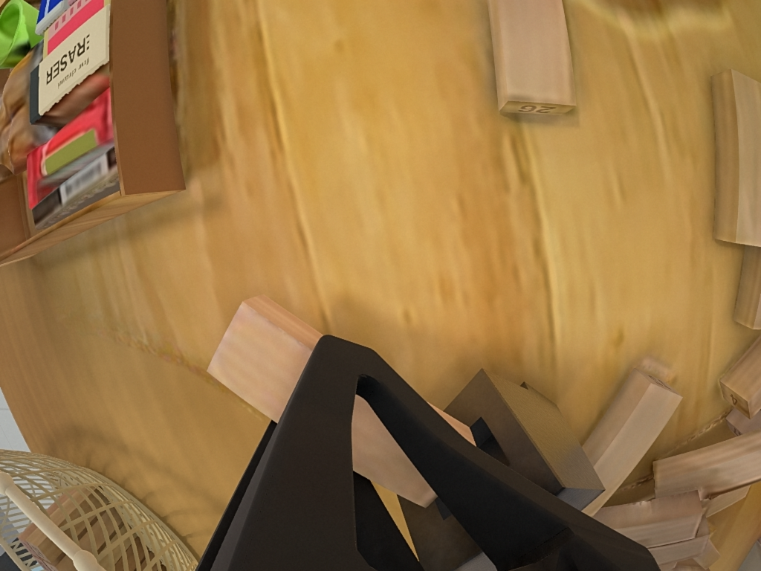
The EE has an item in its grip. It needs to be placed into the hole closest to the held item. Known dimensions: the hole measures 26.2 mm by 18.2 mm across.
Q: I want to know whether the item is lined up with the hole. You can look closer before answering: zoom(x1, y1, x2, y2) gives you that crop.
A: zoom(210, 141, 640, 571)
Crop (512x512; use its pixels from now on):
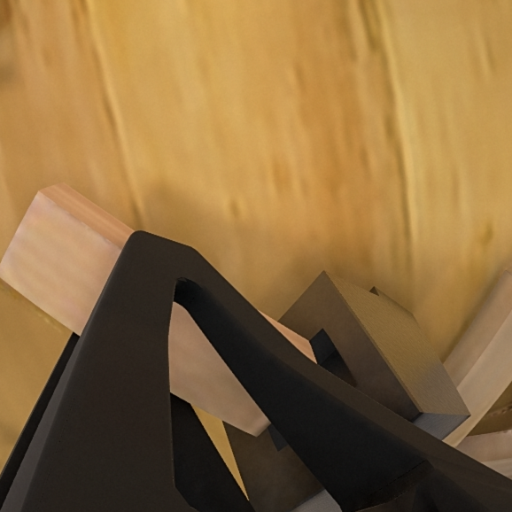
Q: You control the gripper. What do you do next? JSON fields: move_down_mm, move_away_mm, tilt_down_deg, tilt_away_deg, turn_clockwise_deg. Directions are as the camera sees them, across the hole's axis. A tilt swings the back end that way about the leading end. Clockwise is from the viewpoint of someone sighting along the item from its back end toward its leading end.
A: {"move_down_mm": -0.3, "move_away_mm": -0.4, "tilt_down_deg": 16, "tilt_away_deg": -21, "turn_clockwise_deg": 8}
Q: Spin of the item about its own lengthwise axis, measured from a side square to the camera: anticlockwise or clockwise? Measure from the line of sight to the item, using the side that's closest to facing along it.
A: clockwise
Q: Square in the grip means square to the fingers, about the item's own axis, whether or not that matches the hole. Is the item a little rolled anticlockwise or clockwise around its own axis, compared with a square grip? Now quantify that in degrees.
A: 13° anticlockwise
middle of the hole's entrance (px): (301, 391)
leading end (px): (284, 389)
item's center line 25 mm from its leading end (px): (190, 335)
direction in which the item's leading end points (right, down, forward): [0.83, 0.55, 0.00]
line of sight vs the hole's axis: 42°
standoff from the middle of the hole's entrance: 5.0 mm
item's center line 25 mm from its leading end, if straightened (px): (194, 369)
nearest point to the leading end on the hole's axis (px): (286, 388)
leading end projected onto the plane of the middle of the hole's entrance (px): (299, 392)
